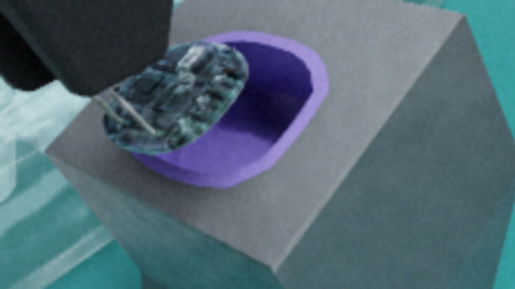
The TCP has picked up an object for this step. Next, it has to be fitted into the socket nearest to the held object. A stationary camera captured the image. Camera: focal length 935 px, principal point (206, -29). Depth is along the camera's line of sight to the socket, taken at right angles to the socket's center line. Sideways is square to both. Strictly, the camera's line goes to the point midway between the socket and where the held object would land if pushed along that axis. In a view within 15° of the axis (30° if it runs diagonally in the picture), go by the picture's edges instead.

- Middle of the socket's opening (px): (223, 102)
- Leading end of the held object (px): (175, 97)
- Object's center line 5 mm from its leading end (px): (157, 72)
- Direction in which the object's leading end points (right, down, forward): [0.50, 0.75, 0.43]
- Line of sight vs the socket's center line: 51°
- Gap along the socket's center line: 8 mm
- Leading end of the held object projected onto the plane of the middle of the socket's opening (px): (199, 133)

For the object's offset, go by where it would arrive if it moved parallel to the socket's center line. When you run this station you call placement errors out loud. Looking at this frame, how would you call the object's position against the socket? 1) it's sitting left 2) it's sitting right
1

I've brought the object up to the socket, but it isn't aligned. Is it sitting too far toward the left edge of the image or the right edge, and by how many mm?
The left edge, 6 mm

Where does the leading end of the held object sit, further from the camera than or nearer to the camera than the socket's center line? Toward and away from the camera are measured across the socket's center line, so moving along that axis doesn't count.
Nearer

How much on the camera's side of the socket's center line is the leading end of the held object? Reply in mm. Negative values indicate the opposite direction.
3

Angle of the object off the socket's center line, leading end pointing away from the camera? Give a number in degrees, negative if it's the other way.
-6

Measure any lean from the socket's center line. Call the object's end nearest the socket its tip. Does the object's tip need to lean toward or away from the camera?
It needs to lean away from the camera.

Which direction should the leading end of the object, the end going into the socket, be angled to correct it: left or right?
left
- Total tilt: 7°
